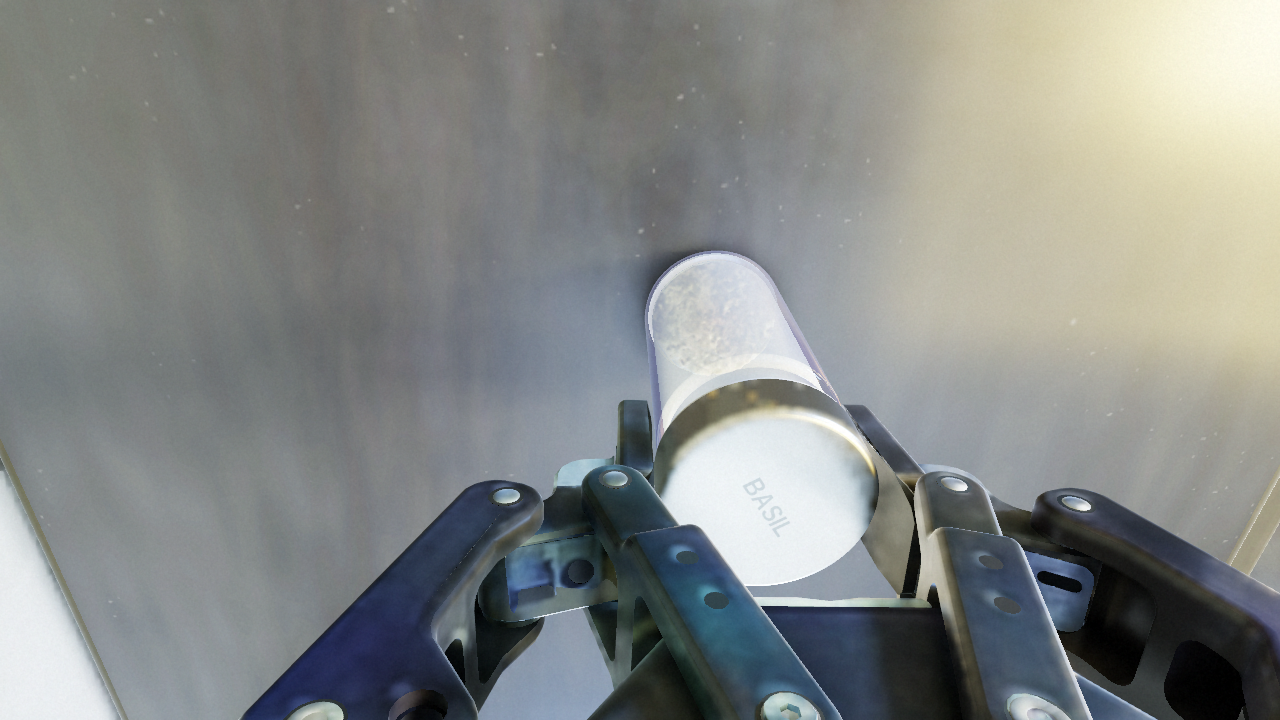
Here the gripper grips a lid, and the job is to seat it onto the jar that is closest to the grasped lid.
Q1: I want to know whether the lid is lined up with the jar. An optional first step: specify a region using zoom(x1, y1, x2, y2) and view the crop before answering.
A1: zoom(560, 230, 920, 590)
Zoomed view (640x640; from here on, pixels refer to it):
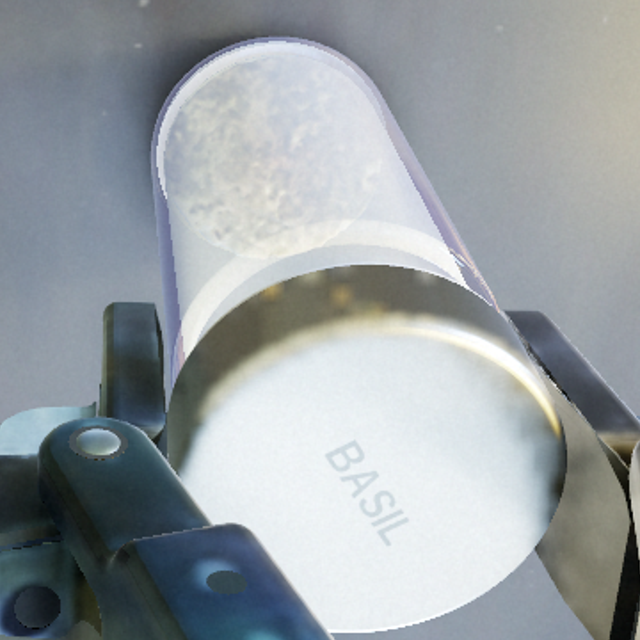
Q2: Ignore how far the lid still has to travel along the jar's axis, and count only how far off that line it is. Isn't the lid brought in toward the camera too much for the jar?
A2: Yes
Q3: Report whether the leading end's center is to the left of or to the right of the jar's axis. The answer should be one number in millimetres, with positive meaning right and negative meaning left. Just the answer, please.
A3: -0.5
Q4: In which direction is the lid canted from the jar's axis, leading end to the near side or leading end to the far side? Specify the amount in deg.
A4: 1° to the near side
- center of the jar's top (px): [340, 378]
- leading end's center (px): [349, 419]
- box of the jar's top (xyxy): [176, 232, 504, 507]
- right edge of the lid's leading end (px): [530, 368]
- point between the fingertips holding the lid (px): [318, 359]
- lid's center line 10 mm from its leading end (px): [364, 471]
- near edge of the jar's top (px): [298, 240]
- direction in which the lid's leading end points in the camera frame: [-0.04, -0.47, 0.88]
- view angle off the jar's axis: 36°
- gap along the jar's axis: 10.1 mm
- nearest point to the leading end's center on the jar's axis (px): [354, 425]
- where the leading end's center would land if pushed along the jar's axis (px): [335, 372]
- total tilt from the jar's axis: 1°
